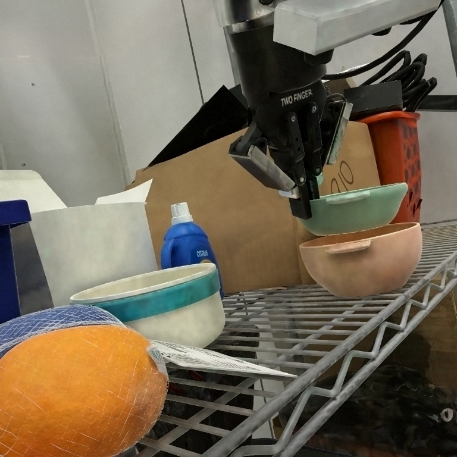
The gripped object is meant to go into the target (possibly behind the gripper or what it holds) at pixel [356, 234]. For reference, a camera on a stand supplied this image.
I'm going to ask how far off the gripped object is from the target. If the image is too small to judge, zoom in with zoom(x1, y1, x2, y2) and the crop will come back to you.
zoom(247, 110, 457, 320)
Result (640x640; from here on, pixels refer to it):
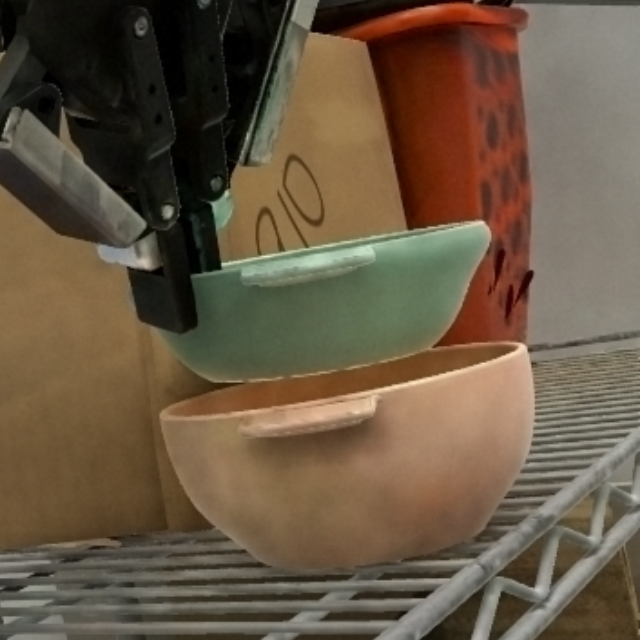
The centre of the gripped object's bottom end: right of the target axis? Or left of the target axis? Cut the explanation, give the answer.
Left
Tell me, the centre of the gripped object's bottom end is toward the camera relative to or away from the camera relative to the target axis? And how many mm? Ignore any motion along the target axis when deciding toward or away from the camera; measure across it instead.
Unclear from this view: somewhere between 11 mm toward and 17 mm away. I'd look again from closer, or from another side.
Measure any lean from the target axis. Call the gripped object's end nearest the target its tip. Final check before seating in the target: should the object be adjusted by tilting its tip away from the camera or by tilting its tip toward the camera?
It should be adjusted by tilting its tip 2° toward the camera.
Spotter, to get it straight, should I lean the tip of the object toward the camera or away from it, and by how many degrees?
Toward the camera, 2°
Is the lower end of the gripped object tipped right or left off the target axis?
Left
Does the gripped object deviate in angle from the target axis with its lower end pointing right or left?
Left
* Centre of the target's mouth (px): (334,379)
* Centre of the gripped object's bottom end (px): (318,361)
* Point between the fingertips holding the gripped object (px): (182,314)
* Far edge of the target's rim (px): (330,365)
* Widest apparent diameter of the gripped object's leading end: 239 px
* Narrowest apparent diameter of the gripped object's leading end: 24 px
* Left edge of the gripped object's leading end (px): (202,379)
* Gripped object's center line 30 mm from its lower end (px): (304,276)
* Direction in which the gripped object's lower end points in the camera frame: [0.18, 0.98, 0.05]
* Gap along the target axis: 6 mm
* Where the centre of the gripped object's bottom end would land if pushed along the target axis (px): (321,378)
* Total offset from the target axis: 12 mm
